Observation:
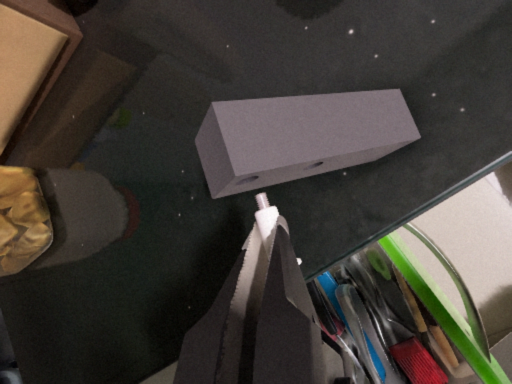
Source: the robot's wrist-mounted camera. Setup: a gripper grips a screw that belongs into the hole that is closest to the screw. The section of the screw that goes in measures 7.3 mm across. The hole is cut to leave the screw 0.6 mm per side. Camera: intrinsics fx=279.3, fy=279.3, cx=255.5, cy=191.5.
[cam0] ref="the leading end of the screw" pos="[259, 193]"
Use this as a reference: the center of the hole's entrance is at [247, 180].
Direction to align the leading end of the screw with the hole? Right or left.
Left
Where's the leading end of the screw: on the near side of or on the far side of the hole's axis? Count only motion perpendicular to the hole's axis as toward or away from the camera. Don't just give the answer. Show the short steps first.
Leading end at [259, 193], hole at [247, 180]
Gap along the axis ≈ 6.8 mm
Pushed straight in, it lands at [253, 173]
Its miss has a component of 5.3 px to the near side
Scale that way ≈ 0.66 px/mm
Offset = 5.3 / 0.66 = 8.0 mm
Answer: Near side
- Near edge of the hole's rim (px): [245, 178]
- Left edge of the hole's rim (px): [235, 184]
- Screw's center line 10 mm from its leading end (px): [270, 224]
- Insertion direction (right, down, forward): [-0.31, -0.94, 0.16]
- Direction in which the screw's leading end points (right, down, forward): [-0.31, -0.94, 0.14]
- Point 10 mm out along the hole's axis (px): [256, 208]
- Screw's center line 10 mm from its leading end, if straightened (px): [270, 224]
